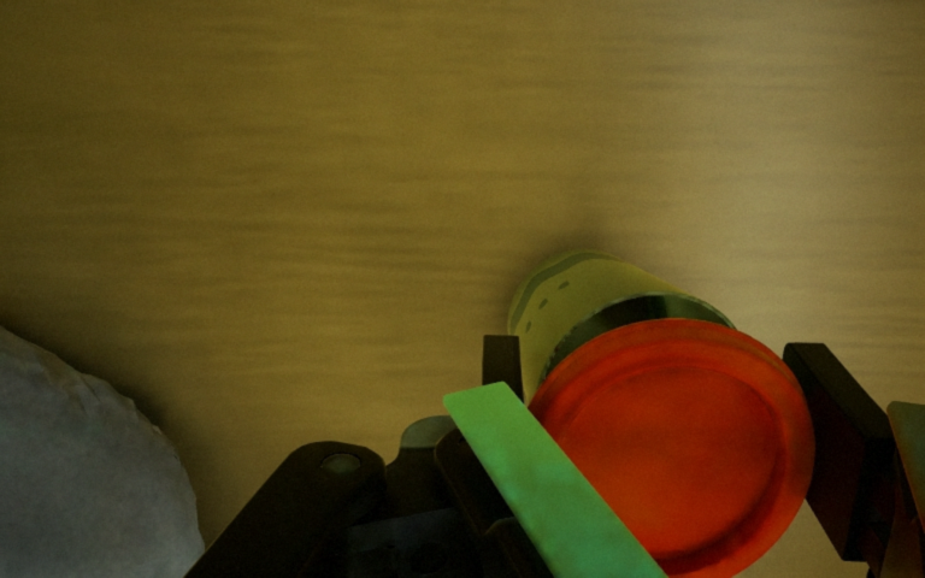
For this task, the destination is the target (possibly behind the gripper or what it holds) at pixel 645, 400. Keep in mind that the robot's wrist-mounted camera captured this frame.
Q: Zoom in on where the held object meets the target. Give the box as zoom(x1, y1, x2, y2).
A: zoom(365, 18, 925, 578)
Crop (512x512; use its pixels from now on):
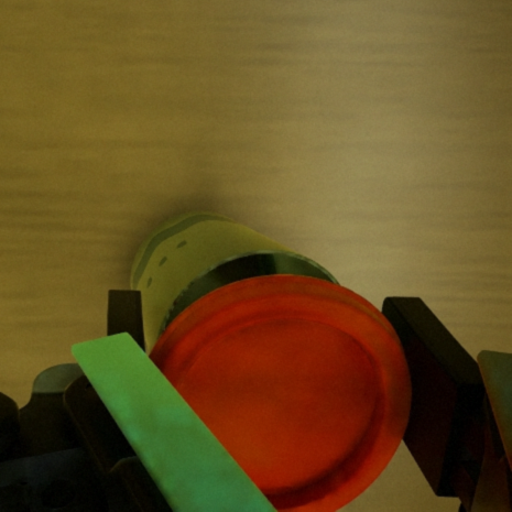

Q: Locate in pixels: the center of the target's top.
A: (256, 349)

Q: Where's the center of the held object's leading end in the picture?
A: (271, 398)

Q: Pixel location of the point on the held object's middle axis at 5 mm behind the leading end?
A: (276, 412)

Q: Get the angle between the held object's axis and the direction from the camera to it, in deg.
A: 32

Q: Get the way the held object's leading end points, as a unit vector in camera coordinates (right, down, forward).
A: [0.00, -0.32, 0.95]

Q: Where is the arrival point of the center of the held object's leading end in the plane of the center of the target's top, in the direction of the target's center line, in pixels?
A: (242, 355)

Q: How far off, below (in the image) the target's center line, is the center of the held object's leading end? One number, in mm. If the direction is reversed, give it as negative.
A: 1.3

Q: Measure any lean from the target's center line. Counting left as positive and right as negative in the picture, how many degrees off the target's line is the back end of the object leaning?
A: 4°

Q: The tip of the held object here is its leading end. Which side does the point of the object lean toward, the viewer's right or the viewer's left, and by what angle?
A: The viewer's right, 4°

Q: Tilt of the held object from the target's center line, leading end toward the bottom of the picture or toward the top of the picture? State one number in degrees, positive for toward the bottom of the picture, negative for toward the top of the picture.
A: -4

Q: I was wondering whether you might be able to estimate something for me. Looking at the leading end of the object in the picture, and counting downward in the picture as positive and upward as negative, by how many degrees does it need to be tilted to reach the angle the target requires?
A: +4°
